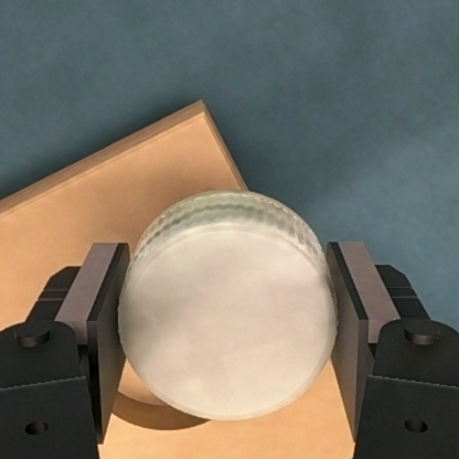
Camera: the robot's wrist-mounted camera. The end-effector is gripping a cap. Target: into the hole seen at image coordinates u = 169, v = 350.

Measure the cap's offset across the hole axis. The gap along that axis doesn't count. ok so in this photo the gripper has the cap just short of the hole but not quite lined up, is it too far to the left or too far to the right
too far to the right
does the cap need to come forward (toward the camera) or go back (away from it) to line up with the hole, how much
back, 26.6 mm
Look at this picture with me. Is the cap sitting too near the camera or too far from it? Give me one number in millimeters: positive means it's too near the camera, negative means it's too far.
+26.6 mm
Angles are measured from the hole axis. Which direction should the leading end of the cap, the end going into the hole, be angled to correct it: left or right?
left
